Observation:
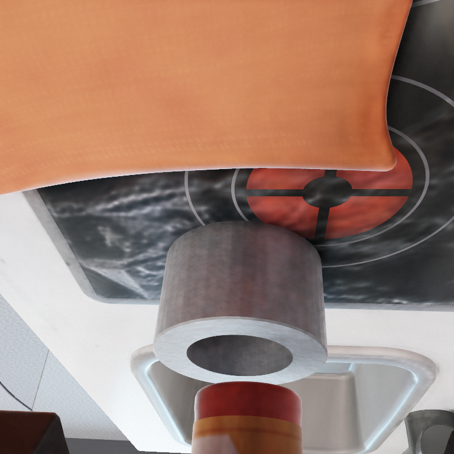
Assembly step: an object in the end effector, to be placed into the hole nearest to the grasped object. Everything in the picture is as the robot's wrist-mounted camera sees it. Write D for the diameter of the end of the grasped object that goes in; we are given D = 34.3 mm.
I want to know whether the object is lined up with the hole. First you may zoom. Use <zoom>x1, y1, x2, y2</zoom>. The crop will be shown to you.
<zoom>120, 234, 340, 454</zoom>
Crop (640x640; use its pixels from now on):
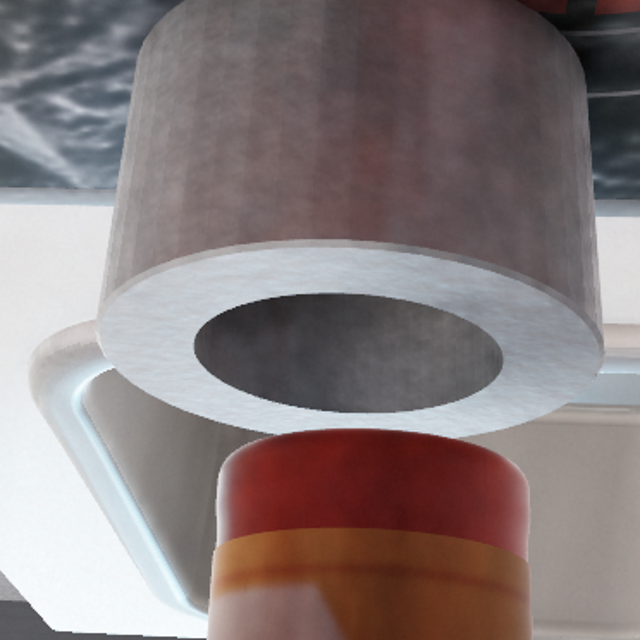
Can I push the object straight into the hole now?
No. Tilt the object's back end 2.8° nearer to the camera, pivoting on its leading end. Shift the object 3.5 mm to the left and 3.8 mm further from the camera. Then slide it straight in.
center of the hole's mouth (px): (347, 358)
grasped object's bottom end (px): (373, 465)
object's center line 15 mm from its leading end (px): (370, 610)
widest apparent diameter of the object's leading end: 301 px
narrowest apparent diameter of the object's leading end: 84 px
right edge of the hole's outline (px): (503, 366)
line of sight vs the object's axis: 75.0°
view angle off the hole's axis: 68.3°
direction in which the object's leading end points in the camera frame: [0.05, -0.83, 0.56]
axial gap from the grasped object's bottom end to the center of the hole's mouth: 13.7 mm
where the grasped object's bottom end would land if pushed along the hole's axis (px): (377, 347)
